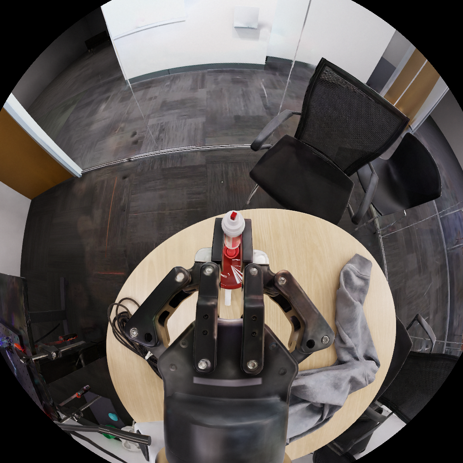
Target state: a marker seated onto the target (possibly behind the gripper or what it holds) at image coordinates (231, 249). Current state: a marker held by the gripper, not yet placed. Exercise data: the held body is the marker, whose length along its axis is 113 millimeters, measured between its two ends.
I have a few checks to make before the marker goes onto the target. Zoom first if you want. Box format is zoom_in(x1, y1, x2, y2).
zoom_in(180, 210, 280, 310)
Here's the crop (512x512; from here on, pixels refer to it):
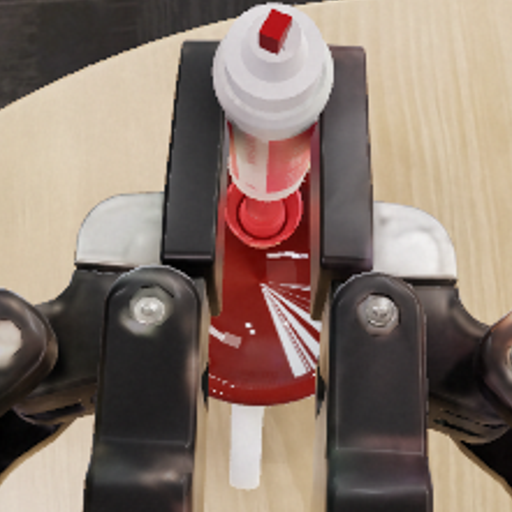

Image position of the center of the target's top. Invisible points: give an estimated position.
(263, 202)

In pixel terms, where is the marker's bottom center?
(267, 163)

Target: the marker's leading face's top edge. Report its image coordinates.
(267, 125)

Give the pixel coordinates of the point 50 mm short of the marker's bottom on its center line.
(269, 123)

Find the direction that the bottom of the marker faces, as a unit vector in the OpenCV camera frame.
[0.00, 0.20, 0.98]

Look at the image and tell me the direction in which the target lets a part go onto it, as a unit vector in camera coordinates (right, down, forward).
[-0.02, 0.27, 0.96]

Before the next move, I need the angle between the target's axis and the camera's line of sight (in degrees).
10.1°

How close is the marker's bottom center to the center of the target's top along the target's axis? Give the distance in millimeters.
Unclear when looking along the axis: about 0 to 7 mm. A side view would settle it.

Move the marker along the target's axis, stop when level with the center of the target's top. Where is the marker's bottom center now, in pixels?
(267, 165)

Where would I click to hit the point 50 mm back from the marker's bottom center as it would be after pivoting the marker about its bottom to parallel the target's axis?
(274, 103)

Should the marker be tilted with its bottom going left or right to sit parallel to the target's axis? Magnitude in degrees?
left, 1.0°

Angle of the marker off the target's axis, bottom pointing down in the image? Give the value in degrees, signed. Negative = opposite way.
-4.3

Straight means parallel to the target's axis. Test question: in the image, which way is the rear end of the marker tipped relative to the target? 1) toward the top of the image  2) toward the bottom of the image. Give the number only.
2

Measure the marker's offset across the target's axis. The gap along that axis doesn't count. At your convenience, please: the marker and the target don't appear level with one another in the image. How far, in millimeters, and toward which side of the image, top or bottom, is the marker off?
Toward the top, 9.1 mm

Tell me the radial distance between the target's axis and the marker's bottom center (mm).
9.1 mm

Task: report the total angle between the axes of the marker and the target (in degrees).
4.4°
